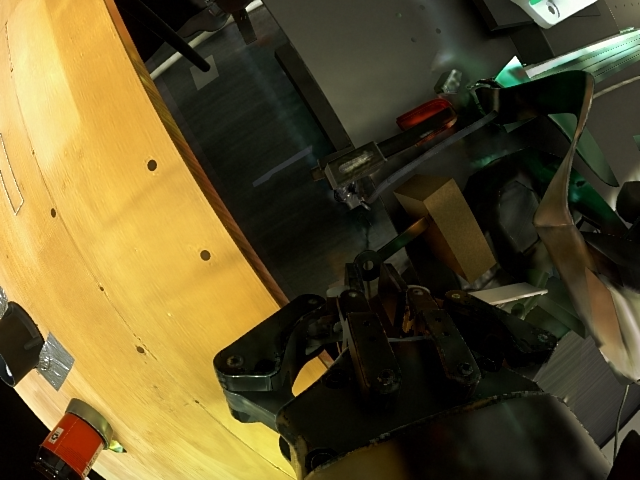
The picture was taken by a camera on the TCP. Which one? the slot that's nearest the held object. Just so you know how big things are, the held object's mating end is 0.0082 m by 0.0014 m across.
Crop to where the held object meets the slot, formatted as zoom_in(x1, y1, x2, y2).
zoom_in(360, 160, 460, 260)
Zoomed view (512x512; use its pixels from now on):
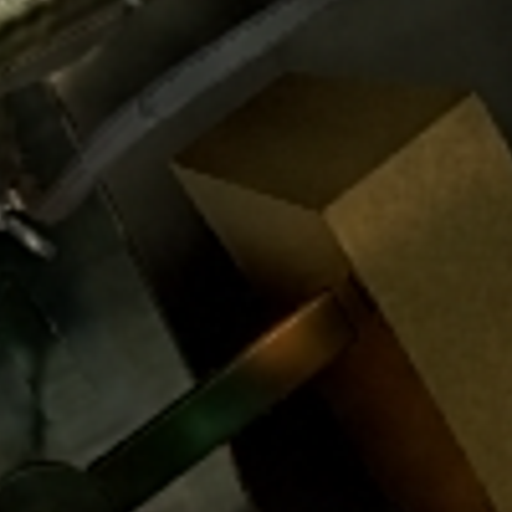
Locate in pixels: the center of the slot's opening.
(361, 295)
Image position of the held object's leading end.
(346, 311)
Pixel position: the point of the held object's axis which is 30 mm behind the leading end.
(148, 464)
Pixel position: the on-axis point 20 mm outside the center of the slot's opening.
(228, 398)
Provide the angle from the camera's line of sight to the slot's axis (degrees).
77 degrees
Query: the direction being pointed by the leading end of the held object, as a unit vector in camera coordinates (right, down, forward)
[0.79, -0.60, -0.14]
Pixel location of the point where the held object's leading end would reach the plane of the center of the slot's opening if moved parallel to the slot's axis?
(358, 302)
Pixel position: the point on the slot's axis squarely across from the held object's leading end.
(349, 305)
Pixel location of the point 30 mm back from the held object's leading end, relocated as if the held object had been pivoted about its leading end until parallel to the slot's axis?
(147, 463)
